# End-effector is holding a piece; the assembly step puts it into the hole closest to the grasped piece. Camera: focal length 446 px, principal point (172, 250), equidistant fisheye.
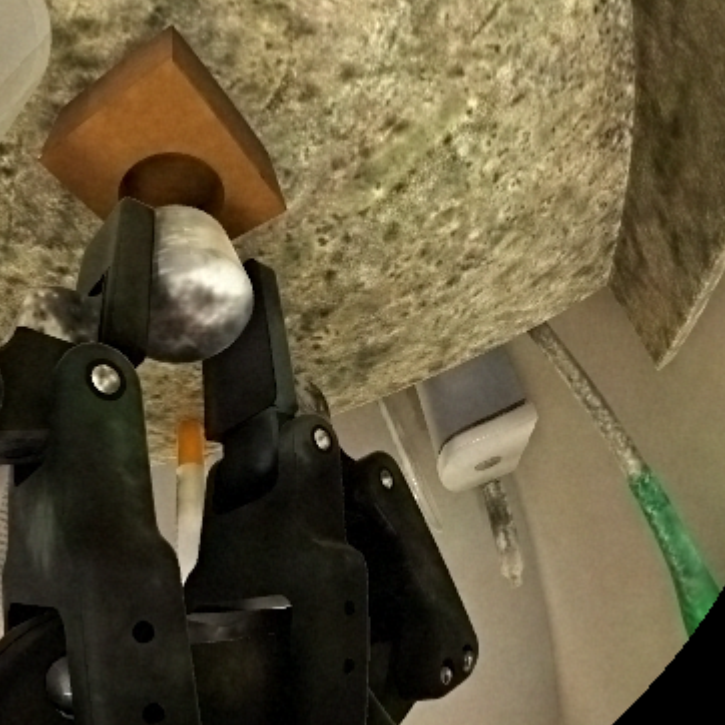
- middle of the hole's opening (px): (171, 198)
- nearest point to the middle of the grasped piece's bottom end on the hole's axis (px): (171, 271)
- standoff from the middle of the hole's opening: 30 mm
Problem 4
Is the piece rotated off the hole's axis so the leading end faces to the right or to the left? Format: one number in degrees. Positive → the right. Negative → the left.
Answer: -8
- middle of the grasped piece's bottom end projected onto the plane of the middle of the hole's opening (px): (171, 187)
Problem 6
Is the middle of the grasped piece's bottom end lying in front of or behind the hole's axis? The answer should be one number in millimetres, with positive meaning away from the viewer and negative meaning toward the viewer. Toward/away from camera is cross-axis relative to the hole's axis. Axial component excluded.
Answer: -4
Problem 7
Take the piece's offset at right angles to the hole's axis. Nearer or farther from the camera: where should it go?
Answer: farther
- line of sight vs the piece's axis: 33°
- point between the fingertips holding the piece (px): (179, 260)
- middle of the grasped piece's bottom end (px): (171, 260)
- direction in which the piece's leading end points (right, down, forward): [-0.14, -0.50, 0.85]
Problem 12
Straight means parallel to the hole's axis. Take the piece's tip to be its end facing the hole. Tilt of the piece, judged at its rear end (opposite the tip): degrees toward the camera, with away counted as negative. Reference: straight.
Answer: 13°
